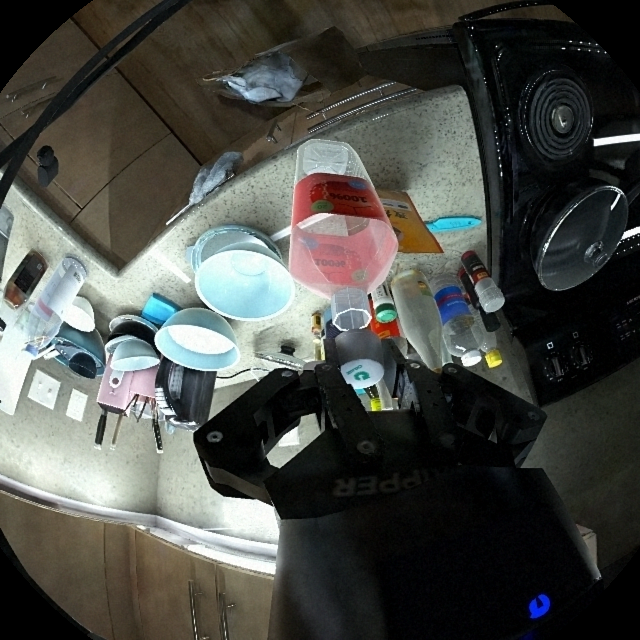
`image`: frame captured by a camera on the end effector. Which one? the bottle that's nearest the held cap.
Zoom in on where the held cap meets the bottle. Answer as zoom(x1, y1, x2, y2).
zoom(300, 290, 420, 410)
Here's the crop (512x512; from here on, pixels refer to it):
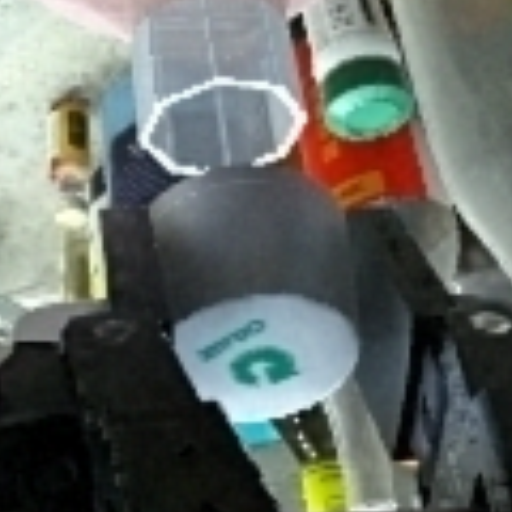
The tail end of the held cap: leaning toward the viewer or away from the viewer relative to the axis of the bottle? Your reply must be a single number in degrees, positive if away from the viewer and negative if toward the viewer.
-13
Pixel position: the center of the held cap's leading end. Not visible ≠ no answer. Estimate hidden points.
(239, 241)
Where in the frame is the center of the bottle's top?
(223, 129)
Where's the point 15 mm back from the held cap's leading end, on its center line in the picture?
(251, 317)
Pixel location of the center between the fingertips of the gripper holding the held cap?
(242, 261)
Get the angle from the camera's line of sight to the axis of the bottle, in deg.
54
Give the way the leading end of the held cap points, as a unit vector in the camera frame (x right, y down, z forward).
[-0.01, -0.65, 0.76]
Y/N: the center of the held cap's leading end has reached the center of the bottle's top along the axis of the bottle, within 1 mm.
no
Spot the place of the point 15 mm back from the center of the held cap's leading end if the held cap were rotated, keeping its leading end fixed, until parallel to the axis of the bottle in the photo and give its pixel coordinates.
(252, 329)
